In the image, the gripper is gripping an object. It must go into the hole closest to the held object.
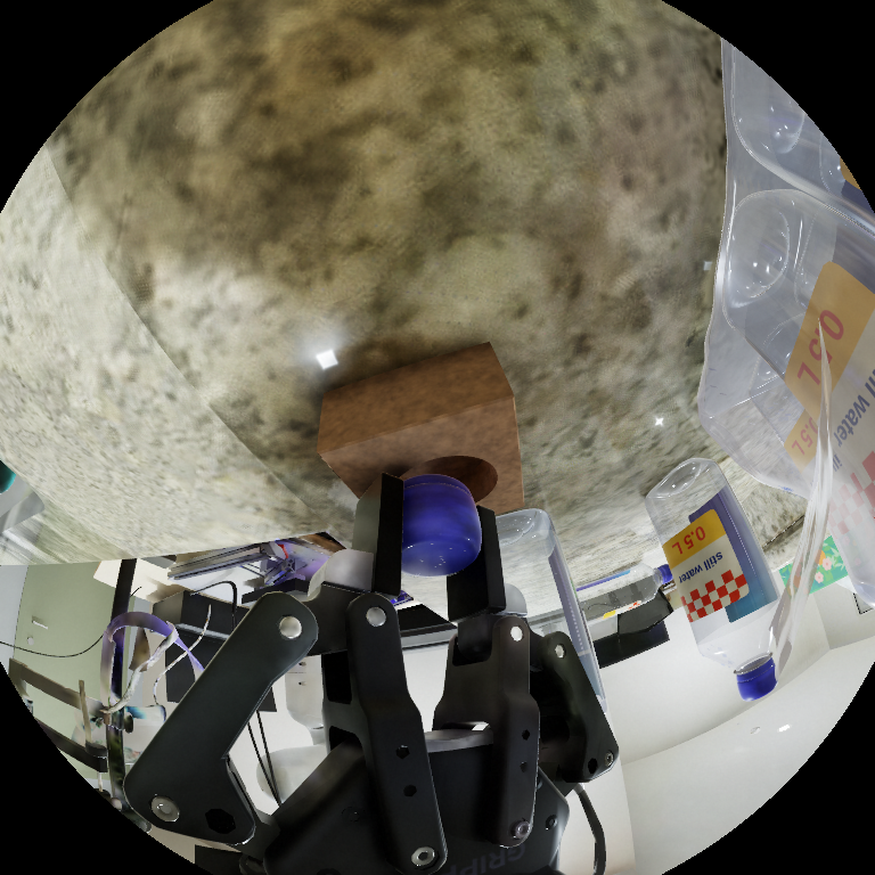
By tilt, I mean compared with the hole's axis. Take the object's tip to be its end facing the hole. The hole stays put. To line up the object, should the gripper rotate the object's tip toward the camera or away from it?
Rotate the tip 9° toward the camera.
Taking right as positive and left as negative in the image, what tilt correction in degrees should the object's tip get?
-3°
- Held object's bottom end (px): [428, 500]
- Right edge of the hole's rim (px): [497, 478]
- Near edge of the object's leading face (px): [423, 471]
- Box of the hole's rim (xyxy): [394, 455, 497, 513]
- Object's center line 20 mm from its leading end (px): [433, 551]
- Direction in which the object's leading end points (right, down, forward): [-0.08, -0.65, 0.76]
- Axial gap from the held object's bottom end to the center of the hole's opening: 4 mm
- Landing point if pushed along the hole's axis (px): [427, 490]
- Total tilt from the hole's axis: 10 deg
